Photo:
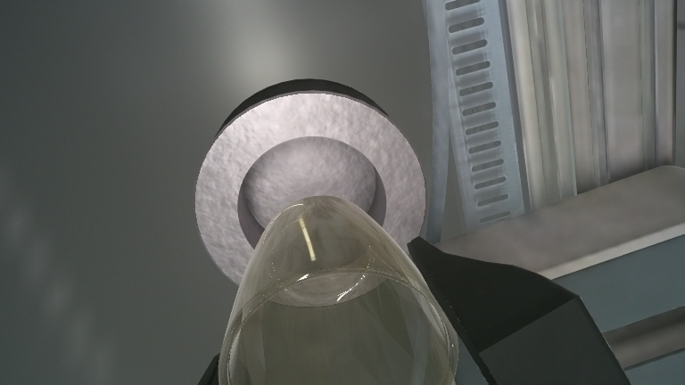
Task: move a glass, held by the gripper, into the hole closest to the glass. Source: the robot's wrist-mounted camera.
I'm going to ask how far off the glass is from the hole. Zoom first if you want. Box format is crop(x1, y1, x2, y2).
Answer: crop(140, 45, 480, 385)
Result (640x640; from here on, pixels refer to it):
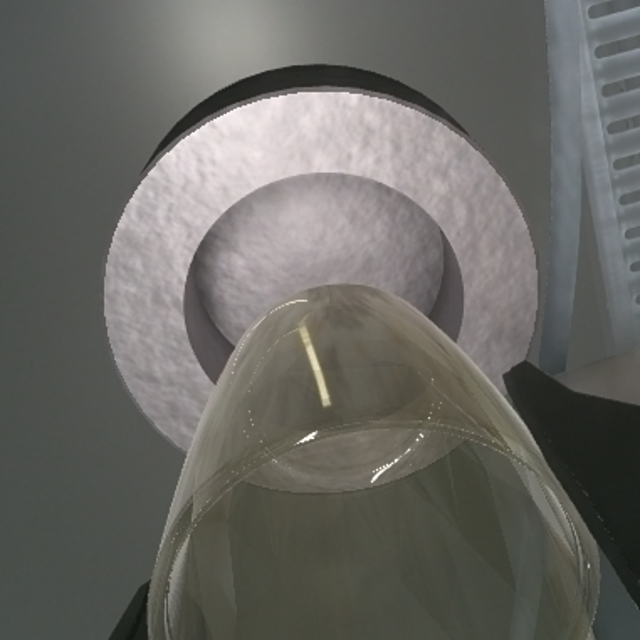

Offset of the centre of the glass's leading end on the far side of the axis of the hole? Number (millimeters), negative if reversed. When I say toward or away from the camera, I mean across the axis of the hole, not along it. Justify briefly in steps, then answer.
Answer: Leading end at (339, 385), hole at (325, 308)
Gap along the axis ≈ 13.8 mm
Pushed straight in, it lands at (336, 361)
Its miss has a component of 53.0 px further from the camera
Scale that way ≈ 3.59 px/mm
Offset = 53.0 / 3.59 = 14.8 mm
Answer: 14.8

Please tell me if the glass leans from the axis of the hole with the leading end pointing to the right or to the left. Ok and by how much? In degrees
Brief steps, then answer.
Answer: Leading end at (339, 385)
50 mm back along its center line: (360, 508)
If it were straight, that would be at (353, 504)
The difference has a component of 5.9 px to the right
At about 5.23 px/mm, that's 5.9 / 5.23 = 1.1 mm
Its back end leans asin(1.1 / 50) = 1° that way, so its leading end points to the left
Answer: 1° left

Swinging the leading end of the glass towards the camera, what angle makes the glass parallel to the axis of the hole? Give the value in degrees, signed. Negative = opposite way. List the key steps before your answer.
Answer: If it were straight, the glass would be seen about 27° from end-on
It's seen about 28° from end-on
Its back end leans 28 - 27 = 1° further from the camera, so its leading end points nearer to the camera
Answer: -1

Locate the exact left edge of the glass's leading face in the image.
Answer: (227, 400)

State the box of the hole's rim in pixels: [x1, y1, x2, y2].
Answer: [184, 172, 464, 430]

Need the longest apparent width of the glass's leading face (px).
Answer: 224

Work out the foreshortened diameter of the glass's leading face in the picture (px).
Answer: 197

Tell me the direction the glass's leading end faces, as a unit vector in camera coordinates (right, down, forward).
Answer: [-0.12, -0.36, 0.92]
